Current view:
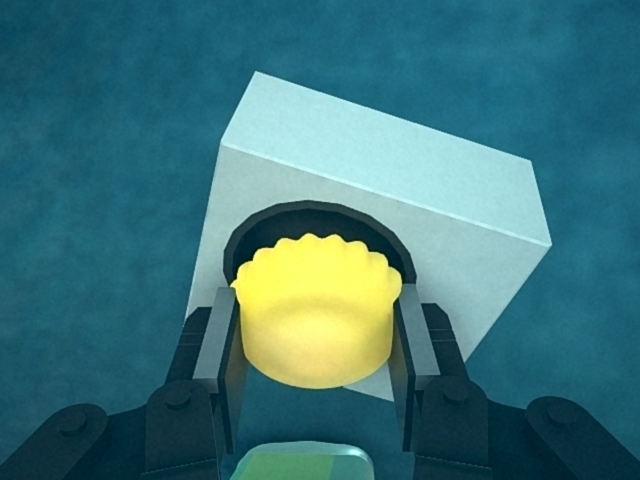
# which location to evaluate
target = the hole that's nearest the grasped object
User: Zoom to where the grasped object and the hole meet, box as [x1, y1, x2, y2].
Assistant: [200, 130, 480, 410]
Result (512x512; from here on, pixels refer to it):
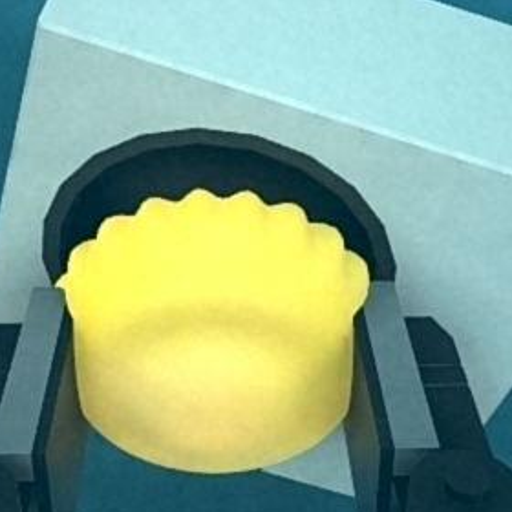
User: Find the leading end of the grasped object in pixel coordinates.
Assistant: (215, 298)
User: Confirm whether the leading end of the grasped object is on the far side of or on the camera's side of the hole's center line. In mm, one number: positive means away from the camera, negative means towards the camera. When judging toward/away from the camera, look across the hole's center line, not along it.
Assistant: 1.9
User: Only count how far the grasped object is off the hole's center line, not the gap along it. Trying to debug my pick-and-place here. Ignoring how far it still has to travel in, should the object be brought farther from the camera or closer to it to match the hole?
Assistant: Closer
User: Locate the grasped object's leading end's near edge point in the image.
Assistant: (236, 182)
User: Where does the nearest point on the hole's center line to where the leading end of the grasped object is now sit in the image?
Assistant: (212, 288)
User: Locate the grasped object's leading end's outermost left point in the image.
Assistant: (63, 284)
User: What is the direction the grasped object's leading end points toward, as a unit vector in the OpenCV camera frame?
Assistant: [0.00, -0.64, 0.76]
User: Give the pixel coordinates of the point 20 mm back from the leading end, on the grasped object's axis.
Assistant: (214, 405)
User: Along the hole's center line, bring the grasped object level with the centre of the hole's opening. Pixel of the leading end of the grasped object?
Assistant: (218, 282)
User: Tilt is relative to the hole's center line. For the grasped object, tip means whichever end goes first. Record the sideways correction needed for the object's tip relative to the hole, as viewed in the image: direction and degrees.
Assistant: Right, 7°
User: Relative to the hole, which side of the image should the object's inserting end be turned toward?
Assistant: Right
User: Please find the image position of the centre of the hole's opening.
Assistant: (215, 272)
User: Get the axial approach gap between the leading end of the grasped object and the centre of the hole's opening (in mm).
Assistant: 3.5 mm
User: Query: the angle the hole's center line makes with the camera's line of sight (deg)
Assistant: 45°
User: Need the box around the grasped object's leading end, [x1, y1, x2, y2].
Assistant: [64, 183, 366, 395]
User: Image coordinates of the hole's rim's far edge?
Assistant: (196, 375)
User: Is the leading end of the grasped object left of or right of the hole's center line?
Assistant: right
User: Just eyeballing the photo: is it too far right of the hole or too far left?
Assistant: It's too far right.
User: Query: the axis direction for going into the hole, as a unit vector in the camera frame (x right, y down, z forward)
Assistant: [0.13, -0.64, 0.76]
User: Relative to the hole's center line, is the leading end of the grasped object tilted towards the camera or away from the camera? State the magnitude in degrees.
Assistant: away, 1°
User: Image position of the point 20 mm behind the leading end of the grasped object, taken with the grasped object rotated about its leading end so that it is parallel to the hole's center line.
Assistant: (195, 404)
